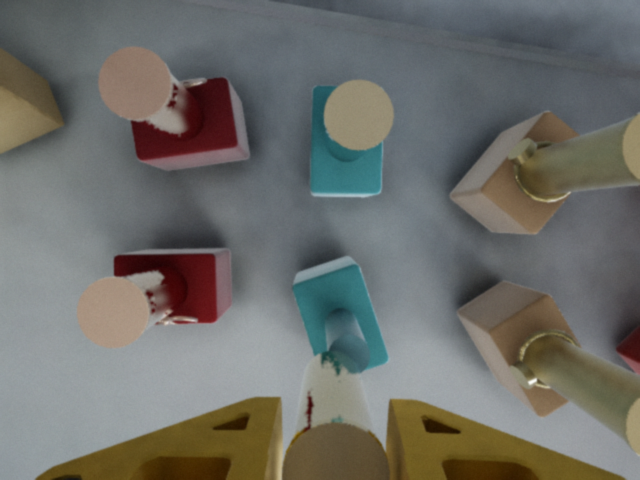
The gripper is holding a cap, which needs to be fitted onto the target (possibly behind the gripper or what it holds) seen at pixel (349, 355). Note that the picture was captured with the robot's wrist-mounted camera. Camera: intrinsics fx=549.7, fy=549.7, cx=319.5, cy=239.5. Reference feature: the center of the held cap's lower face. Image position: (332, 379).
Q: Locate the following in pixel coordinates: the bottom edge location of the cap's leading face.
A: (332, 407)

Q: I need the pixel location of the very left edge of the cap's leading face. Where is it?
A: (303, 379)

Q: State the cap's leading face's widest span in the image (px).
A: 58

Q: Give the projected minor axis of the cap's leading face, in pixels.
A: 57

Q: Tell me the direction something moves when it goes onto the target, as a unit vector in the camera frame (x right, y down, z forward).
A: [-0.01, -0.03, 1.00]

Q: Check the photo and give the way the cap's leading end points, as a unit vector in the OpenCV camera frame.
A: [0.01, -0.04, 1.00]

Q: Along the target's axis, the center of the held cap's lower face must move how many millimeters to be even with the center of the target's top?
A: Can't tell exactly from nearly end-on: probably 0 to 4 mm. A look from the side would help.

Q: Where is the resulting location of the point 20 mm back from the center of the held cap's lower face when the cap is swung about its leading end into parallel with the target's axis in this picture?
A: (335, 410)

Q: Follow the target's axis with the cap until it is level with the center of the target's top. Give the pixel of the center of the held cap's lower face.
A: (331, 377)

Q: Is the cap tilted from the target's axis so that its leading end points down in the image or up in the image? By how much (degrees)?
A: 0°

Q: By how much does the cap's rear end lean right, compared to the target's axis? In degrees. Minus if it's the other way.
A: -1

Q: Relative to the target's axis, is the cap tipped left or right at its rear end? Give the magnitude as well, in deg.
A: 1° left

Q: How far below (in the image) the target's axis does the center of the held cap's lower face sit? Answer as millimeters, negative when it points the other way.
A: 5

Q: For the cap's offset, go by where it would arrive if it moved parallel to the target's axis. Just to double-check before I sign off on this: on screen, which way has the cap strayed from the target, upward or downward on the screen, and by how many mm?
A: Downward, 5 mm
